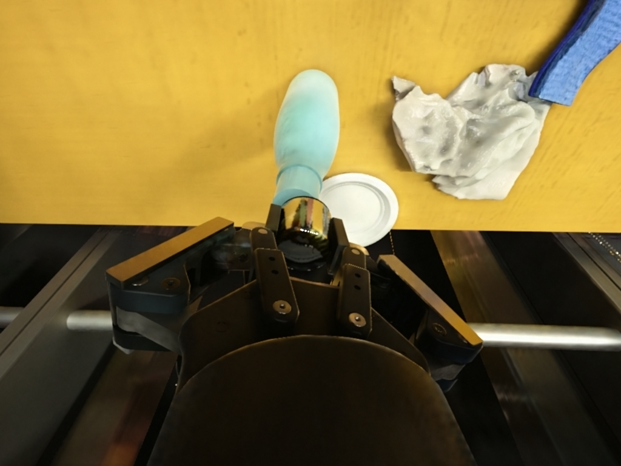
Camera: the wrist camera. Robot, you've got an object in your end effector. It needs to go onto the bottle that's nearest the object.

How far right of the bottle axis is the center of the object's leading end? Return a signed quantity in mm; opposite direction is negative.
7
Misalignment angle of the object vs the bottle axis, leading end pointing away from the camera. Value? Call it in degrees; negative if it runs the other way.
0
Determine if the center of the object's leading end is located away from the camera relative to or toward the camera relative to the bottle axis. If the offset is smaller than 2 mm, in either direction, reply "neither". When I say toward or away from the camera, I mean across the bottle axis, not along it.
away
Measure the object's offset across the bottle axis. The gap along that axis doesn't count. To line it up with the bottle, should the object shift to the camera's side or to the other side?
the camera's side
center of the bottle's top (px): (295, 208)
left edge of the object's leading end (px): (278, 213)
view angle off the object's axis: 39°
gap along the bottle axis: 3 mm
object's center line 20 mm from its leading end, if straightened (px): (302, 236)
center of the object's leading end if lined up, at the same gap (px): (294, 211)
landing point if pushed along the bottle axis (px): (304, 214)
